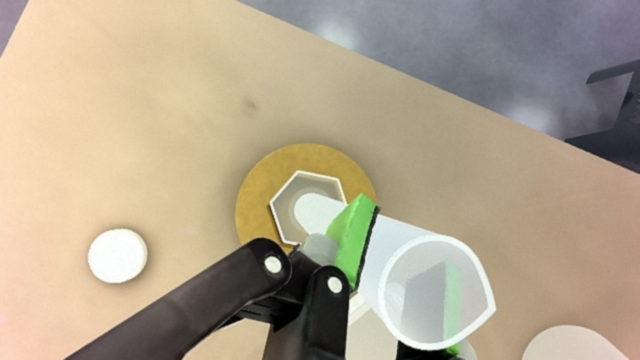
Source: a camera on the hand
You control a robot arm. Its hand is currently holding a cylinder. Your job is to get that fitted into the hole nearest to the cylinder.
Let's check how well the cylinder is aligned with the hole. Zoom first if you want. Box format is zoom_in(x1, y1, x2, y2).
zoom_in(160, 20, 430, 290)
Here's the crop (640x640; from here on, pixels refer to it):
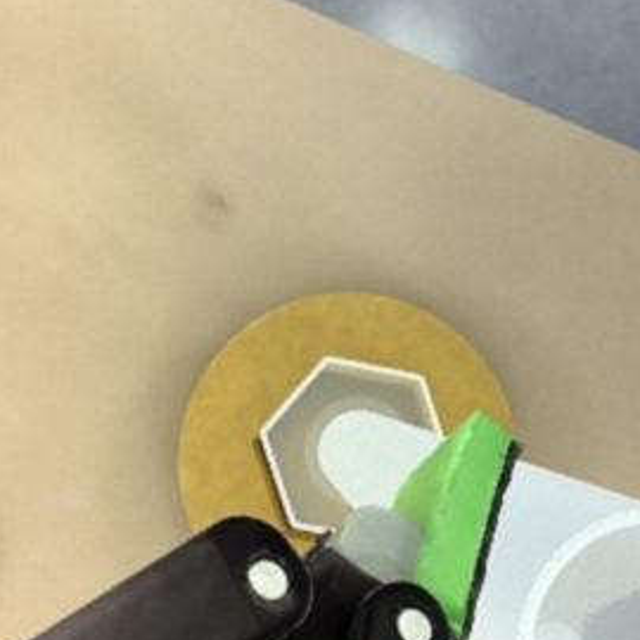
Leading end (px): (357, 449)
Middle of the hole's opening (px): (349, 460)
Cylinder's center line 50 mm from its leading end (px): (378, 464)
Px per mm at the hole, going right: 2.5
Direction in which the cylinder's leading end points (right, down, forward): [-0.17, -0.02, 0.99]
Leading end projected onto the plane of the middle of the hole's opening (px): (356, 449)
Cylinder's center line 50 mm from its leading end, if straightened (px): (359, 454)
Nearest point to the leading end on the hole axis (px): (349, 461)
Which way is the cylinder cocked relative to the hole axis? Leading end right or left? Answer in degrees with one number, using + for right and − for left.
-7
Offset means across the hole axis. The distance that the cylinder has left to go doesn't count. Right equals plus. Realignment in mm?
-3 mm
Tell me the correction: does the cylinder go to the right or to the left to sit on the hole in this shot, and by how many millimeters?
To the left, 3 millimeters
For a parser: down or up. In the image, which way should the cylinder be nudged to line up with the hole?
down
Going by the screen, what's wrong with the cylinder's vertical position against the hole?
It's high
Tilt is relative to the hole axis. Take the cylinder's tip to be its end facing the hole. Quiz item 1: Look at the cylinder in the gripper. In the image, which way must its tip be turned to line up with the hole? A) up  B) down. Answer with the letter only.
B
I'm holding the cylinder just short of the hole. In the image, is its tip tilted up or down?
Up
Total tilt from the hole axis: 8°
